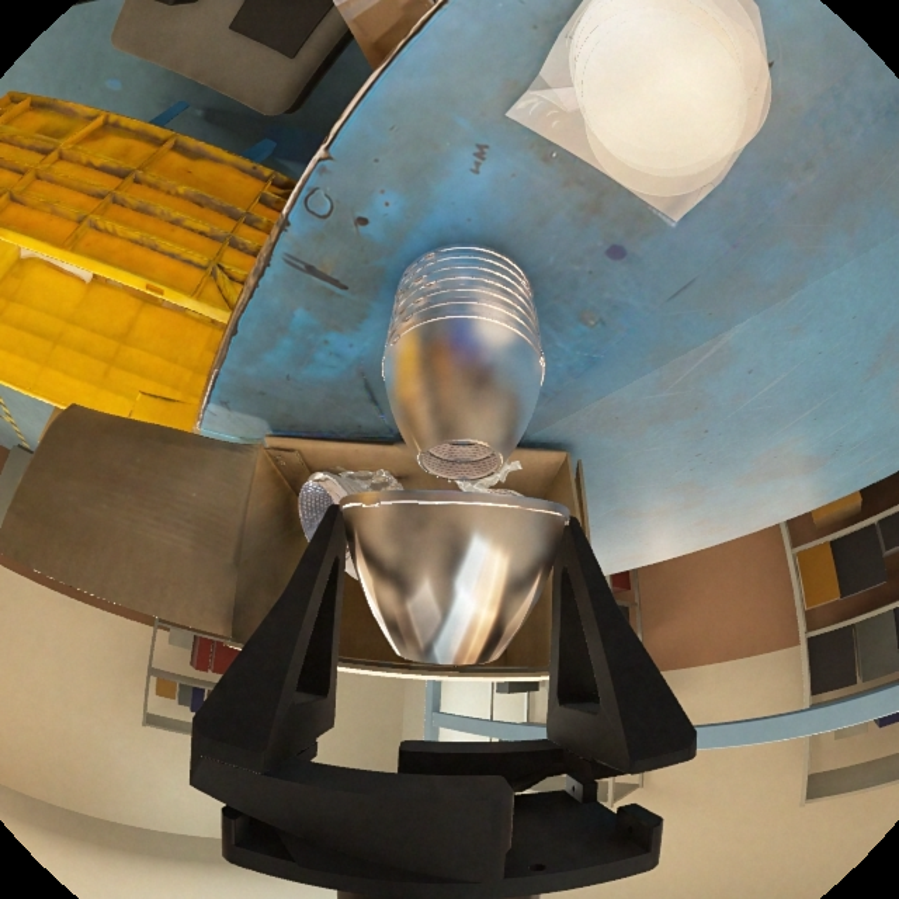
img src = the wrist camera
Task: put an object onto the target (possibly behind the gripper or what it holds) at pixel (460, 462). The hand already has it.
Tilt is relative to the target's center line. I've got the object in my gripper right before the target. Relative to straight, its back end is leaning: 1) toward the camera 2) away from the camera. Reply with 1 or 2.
2

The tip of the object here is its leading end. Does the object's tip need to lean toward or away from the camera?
It needs to lean away from the camera.

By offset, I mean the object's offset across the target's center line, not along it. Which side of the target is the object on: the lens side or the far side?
the lens side

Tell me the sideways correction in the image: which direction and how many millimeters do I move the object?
Right, 1 mm
